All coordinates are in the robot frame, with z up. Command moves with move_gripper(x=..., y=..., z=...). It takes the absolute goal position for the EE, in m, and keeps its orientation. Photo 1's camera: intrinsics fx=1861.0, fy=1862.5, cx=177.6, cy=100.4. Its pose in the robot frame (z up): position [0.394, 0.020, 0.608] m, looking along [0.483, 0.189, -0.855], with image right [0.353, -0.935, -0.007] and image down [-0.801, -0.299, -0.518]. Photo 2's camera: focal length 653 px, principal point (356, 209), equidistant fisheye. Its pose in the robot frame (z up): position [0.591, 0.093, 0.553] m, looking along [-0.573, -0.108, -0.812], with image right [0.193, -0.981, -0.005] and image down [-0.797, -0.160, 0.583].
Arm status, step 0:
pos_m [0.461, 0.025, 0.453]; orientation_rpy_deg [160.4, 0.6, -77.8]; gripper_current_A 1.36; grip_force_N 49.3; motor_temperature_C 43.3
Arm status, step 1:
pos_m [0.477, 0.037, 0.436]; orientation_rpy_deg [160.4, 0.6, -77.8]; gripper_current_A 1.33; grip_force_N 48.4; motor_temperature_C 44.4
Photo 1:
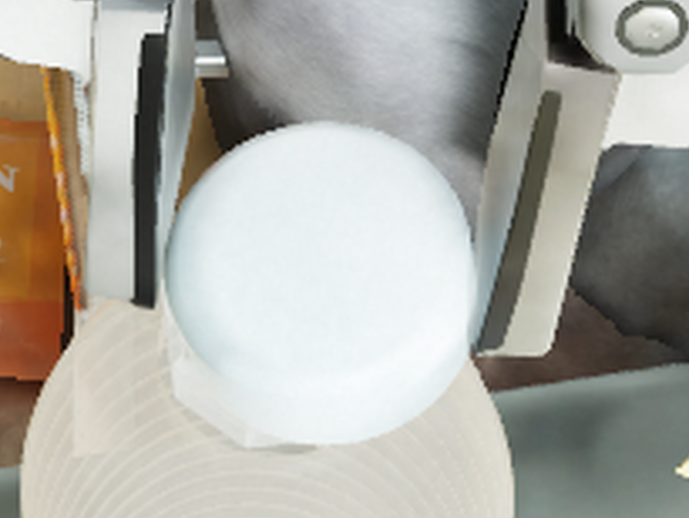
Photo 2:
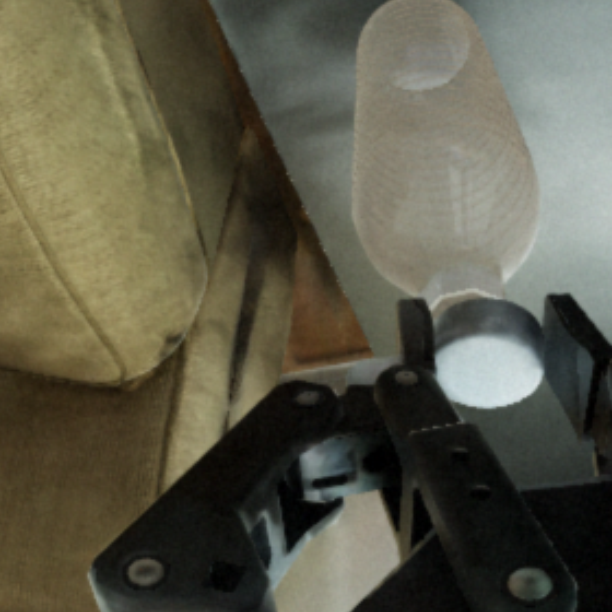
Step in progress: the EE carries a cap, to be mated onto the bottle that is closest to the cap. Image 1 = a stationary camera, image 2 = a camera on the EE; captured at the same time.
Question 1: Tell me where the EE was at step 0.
[0.461, 0.025, 0.453]
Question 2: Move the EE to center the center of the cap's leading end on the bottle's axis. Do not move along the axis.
move_gripper(x=0.477, y=0.043, z=0.436)
